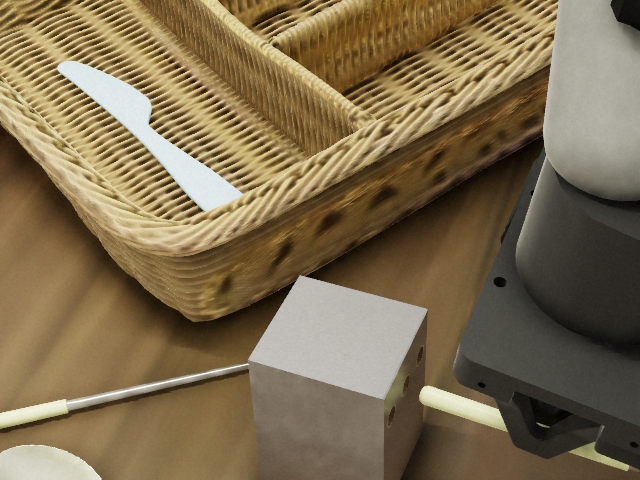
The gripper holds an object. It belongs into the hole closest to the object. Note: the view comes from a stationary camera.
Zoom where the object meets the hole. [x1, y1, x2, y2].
[390, 320, 510, 440]
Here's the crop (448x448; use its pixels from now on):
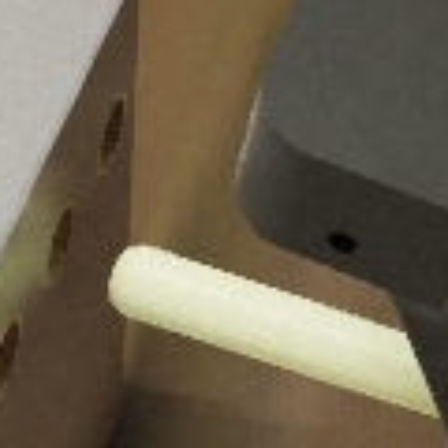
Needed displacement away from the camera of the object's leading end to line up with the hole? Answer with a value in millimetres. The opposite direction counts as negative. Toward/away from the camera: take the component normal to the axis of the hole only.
1.2
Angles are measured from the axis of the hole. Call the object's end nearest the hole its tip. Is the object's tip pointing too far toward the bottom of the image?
No
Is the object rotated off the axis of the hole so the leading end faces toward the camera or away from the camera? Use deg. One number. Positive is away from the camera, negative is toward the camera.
-3
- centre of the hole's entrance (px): [60, 243]
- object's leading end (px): [114, 273]
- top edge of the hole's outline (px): [70, 205]
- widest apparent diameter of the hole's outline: 79 px
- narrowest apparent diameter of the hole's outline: 16 px
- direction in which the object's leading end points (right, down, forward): [-0.92, -0.28, 0.26]
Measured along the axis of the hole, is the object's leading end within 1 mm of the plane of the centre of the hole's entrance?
no
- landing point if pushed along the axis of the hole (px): [54, 255]
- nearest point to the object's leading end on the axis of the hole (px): [120, 260]
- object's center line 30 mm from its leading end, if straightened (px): [402, 356]
